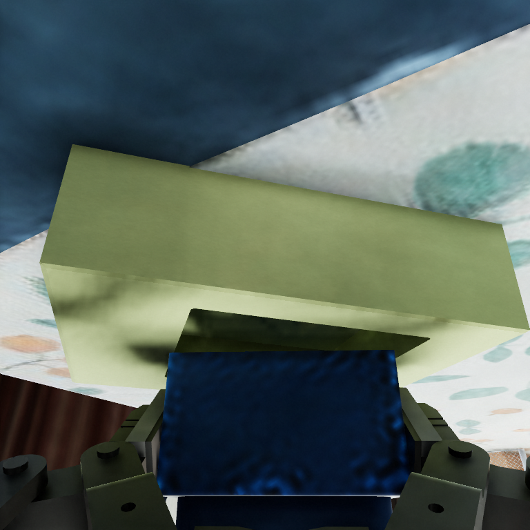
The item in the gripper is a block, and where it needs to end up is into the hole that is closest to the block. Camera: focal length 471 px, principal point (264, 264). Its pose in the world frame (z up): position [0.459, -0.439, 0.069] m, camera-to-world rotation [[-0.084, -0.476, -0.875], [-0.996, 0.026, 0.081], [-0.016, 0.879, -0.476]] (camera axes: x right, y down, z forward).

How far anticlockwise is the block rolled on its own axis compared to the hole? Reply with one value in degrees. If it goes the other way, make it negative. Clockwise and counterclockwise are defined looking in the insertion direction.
18.9

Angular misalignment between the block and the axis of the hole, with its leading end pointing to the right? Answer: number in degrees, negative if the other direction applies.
-0.8

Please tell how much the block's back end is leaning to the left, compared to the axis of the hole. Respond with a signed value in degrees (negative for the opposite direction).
-0.8

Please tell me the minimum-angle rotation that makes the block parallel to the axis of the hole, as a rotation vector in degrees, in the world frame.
[-1, 1, 0]

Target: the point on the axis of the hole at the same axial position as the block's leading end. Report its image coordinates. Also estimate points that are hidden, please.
(280, 365)

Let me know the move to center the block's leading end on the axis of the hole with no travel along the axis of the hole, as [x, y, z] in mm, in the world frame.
[16.6, -0.2, 0.0]

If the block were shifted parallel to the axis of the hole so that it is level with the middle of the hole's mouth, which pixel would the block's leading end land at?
(282, 374)

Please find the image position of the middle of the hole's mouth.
(280, 360)

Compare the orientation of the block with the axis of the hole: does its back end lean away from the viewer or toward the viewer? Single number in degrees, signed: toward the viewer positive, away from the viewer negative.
-0.7

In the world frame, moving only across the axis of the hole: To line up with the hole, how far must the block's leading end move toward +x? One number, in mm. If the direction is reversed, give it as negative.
16.6

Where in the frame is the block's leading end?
(282, 379)

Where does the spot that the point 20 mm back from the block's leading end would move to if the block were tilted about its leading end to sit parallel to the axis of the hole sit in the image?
(282, 442)

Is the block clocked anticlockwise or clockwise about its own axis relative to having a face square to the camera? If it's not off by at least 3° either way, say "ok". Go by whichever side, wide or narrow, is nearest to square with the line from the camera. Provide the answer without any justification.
ok

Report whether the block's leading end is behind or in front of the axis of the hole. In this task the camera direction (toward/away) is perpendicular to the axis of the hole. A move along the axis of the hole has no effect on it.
behind

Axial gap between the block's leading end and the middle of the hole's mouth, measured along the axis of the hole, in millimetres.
1.6 mm

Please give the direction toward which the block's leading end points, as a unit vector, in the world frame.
[0.01, 0.01, -1.00]
